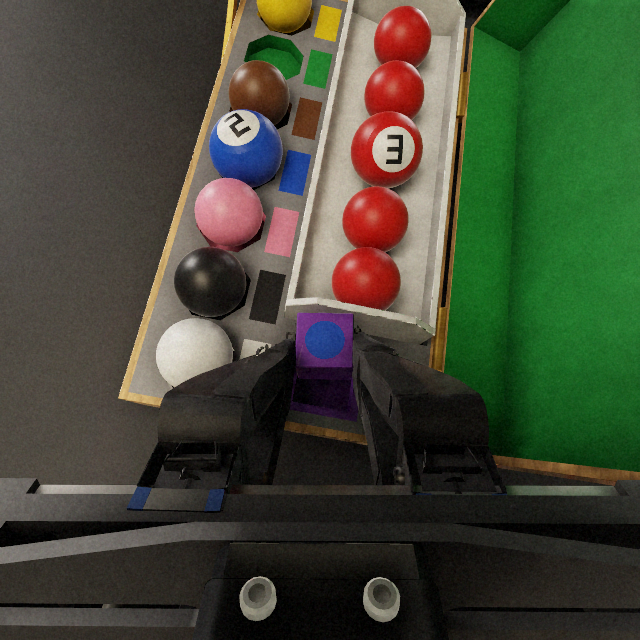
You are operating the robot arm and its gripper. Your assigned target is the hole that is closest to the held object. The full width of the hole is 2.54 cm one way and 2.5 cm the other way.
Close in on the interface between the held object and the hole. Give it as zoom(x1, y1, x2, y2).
zoom(250, 270, 460, 480)
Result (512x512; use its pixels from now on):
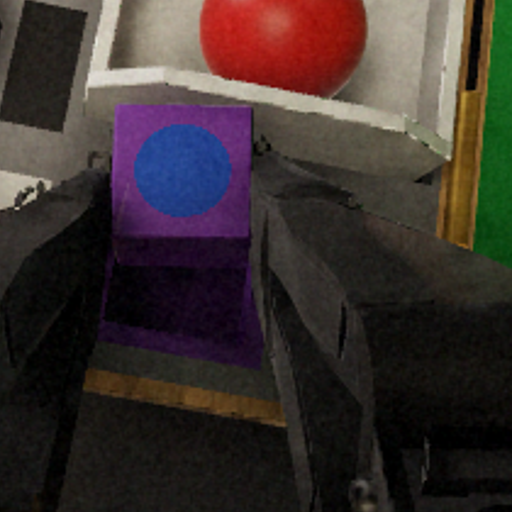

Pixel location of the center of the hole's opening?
[184, 263]

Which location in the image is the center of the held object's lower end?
[183, 205]

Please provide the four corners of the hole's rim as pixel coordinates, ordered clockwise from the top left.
[128, 180], [265, 210], [242, 348], [100, 318]

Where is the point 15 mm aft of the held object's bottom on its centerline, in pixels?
[182, 182]

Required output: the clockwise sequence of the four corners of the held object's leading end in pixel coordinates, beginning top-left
[123, 144], [246, 146], [246, 269], [118, 265]

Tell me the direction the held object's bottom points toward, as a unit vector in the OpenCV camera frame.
[0.02, 0.33, 0.94]

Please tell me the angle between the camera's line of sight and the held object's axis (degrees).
14.4 degrees

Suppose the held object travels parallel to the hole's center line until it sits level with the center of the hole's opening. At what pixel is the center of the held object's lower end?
[180, 210]

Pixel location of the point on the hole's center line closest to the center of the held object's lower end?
[188, 259]

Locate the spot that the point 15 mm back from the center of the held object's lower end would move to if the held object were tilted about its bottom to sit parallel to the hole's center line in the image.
[195, 187]

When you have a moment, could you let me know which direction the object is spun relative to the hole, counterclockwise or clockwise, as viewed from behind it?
Counterclockwise

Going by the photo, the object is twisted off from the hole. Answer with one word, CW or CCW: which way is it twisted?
CCW

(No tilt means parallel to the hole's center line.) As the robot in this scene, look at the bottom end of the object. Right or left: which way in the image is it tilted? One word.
right

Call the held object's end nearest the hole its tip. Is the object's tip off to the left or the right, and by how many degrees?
The right, 7.7°

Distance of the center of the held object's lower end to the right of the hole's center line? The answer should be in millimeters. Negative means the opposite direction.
-0.8

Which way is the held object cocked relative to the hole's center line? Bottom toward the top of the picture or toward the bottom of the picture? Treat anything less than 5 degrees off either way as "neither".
neither

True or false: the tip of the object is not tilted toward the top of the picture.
True

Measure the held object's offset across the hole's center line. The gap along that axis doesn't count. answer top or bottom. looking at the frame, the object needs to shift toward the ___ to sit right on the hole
bottom

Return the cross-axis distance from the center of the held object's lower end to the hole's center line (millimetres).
9.5 mm
